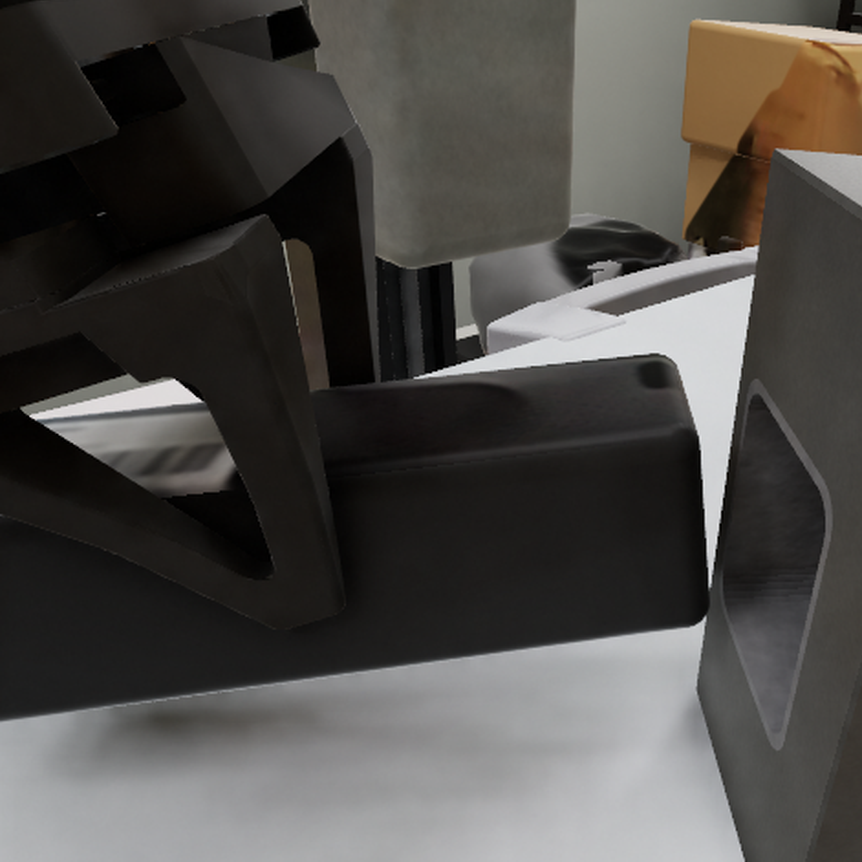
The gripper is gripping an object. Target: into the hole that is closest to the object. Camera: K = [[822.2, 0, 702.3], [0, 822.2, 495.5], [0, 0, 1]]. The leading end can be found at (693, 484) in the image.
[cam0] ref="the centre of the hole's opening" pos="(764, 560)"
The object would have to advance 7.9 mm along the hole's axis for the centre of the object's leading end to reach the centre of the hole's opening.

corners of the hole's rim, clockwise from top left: (752, 381), (831, 509), (777, 749), (720, 593)
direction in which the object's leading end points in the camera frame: [0.99, -0.12, 0.10]
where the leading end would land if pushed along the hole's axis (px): (727, 484)

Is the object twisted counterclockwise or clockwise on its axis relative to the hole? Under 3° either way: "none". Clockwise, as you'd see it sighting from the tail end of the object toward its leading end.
none

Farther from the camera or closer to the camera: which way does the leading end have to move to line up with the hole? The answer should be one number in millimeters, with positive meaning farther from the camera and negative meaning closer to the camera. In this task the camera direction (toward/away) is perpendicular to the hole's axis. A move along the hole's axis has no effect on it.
-26

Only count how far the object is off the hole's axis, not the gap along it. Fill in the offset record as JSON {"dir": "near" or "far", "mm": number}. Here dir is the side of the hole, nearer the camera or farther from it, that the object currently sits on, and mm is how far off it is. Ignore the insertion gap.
{"dir": "far", "mm": 26}

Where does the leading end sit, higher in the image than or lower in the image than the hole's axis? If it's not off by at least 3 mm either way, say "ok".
higher

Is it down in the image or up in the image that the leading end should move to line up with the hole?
down

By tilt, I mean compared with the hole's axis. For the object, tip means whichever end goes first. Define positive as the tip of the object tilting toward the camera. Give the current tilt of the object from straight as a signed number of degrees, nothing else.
8

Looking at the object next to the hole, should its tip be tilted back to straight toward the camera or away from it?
Its tip should be tilted back away from the camera.

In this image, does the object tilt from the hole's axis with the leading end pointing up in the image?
yes

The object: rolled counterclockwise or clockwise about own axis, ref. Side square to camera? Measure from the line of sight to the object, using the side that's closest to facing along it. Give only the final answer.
clockwise
